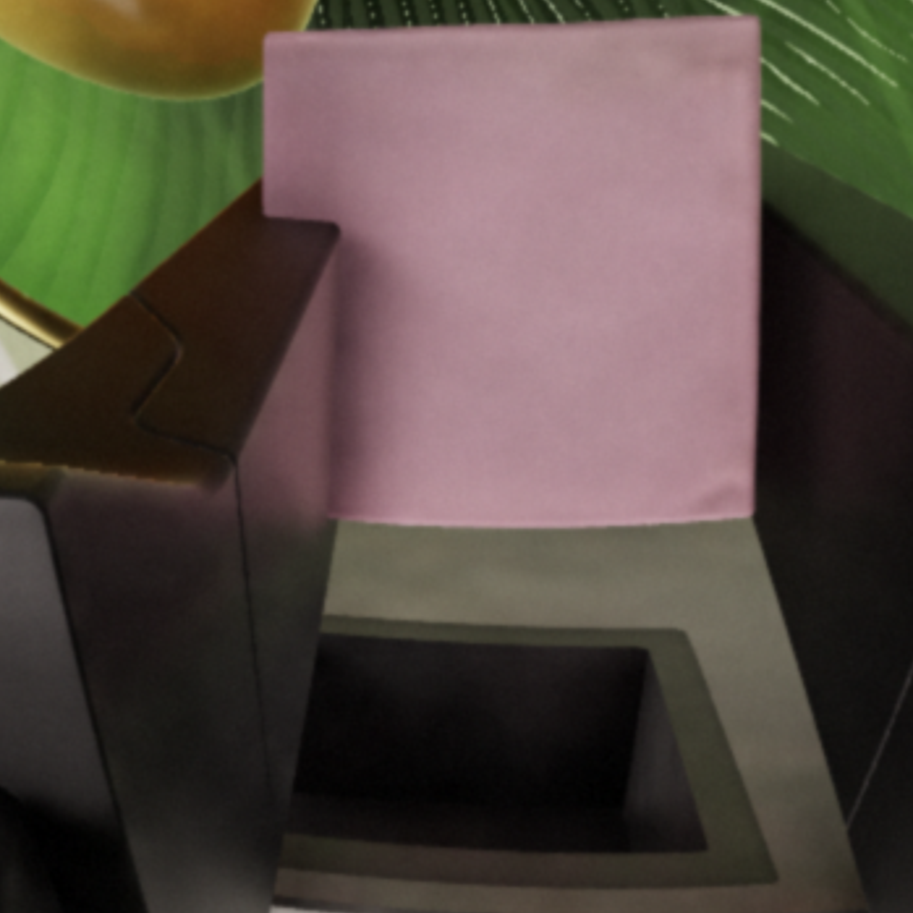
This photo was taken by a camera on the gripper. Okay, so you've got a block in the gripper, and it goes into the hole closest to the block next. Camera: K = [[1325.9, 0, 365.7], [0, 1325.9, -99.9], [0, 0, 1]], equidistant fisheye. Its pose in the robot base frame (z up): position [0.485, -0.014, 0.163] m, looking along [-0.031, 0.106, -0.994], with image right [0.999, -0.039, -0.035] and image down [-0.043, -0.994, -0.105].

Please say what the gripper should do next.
Tilt the block's rear end 6° right and 2° closer to the camera, pivoting on its leading end. Roll it 9° counterclockwise, as seen from its rear end. Shift the block 2.8 mm left and 2.5 mm closer to the camera. Then slide it straight in.

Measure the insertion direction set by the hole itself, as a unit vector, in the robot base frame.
[-0.11, -0.99, 0.00]

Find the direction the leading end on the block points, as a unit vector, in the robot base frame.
[-0.02, -1.00, 0.05]

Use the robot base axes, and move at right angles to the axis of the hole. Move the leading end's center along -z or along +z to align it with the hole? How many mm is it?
2.2 mm +z

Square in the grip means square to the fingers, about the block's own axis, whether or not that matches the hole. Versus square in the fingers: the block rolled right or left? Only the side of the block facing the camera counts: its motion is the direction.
left

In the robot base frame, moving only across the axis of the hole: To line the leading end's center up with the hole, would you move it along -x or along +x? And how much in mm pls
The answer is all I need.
3.0 mm -x

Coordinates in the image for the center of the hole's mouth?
(466, 730)

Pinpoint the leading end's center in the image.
(532, 462)

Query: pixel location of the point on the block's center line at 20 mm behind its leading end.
(530, 214)

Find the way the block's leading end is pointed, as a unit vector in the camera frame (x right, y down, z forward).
[0.02, 0.99, -0.15]

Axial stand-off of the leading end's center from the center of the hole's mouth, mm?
23.7 mm

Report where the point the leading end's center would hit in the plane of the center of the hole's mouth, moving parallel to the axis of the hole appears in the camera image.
(502, 719)
